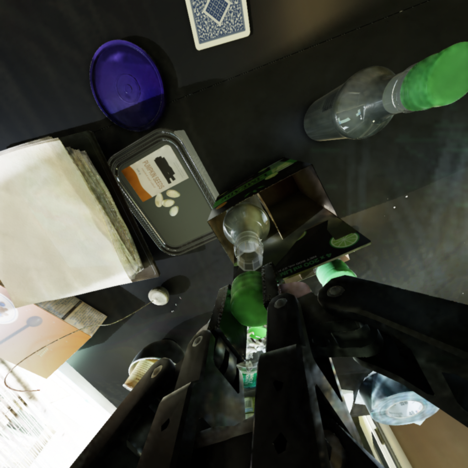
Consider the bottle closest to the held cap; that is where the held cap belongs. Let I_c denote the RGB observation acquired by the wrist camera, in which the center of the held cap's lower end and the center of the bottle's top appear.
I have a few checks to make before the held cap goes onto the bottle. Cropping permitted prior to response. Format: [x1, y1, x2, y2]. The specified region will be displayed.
[190, 230, 290, 330]
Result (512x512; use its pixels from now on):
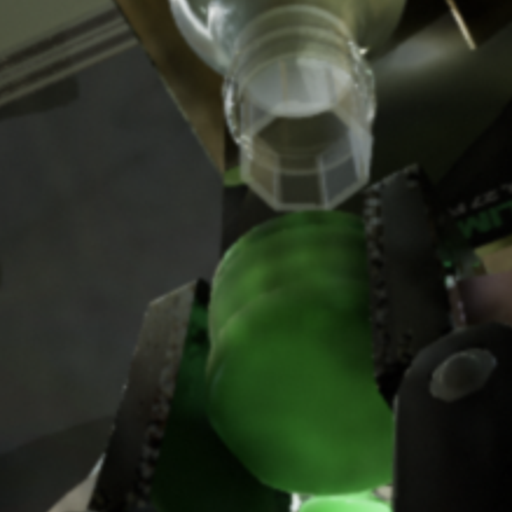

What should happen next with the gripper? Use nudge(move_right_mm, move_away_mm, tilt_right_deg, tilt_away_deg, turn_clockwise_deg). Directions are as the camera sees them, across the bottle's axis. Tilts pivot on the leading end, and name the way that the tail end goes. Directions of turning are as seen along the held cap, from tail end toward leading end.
nudge(0.4, 0.1, 0, 2, 0)
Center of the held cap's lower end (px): [317, 298]
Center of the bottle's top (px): [305, 158]
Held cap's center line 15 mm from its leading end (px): [328, 392]
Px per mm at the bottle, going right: 6.8
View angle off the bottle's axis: 33°
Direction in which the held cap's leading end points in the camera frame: [0.02, -0.38, 0.92]
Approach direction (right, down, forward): [0.02, -0.42, 0.91]
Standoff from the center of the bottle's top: 30 mm
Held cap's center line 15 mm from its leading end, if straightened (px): [327, 396]
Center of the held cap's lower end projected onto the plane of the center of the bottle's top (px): [303, 158]
